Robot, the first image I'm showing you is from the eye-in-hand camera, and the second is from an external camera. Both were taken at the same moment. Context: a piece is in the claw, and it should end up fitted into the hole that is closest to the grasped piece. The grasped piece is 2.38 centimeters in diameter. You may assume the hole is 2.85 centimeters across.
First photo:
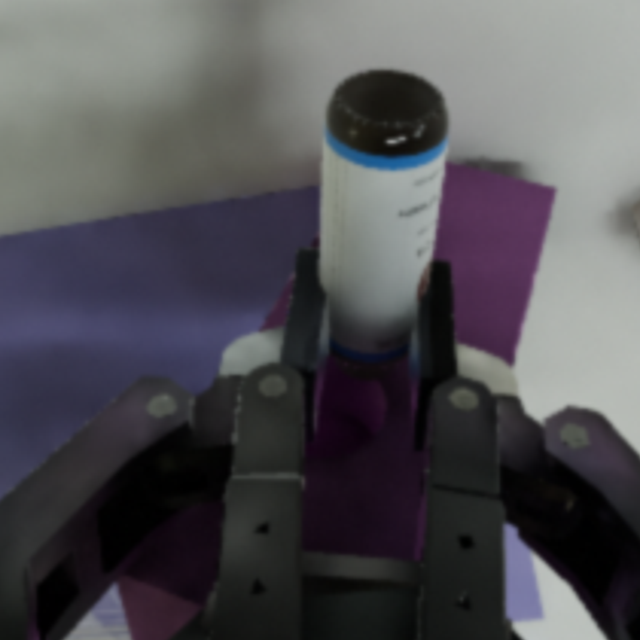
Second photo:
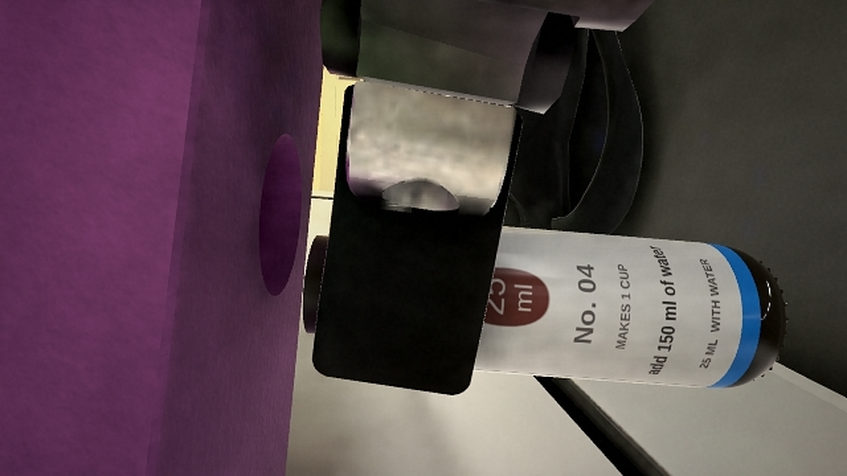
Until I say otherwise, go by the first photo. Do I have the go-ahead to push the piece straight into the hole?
Not yet. Shift the piece 0.0094 m left and 0.0090 m closer to the camera. Then slide it straight in.

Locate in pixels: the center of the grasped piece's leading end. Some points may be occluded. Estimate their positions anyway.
[367, 353]

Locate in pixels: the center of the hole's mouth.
[324, 403]

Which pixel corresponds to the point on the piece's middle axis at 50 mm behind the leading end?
[381, 187]

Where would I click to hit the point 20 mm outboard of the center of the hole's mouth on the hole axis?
[326, 345]

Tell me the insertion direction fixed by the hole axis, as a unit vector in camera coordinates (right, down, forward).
[-0.05, 0.81, 0.59]

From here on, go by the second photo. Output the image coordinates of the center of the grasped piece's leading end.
[314, 283]

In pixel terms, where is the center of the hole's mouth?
[283, 215]

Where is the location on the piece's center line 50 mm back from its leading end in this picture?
[614, 307]

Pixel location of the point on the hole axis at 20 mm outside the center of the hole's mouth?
[396, 224]

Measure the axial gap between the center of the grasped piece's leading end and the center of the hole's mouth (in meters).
0.0075 m

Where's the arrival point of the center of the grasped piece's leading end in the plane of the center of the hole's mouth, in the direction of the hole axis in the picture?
[267, 280]

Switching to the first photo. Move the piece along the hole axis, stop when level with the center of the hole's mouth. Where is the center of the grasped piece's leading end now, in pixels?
[365, 373]

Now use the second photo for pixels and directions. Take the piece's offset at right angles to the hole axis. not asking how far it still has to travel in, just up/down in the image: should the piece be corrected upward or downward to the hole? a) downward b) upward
b

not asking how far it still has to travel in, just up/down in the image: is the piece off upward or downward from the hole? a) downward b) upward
a
